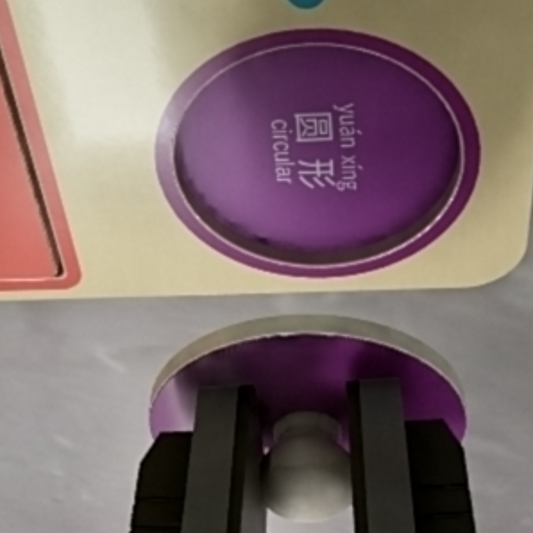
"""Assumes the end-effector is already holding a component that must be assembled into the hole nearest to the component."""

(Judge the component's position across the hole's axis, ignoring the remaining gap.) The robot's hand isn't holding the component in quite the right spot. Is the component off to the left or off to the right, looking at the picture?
It's off to the left.
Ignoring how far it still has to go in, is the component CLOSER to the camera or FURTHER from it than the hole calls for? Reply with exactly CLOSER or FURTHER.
FURTHER
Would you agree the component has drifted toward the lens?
No
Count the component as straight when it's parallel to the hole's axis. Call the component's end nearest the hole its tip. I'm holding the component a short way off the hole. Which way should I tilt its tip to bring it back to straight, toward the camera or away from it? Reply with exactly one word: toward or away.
away
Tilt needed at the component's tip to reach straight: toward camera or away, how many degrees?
Away, 4°
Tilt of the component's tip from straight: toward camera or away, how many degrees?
Toward, 4°
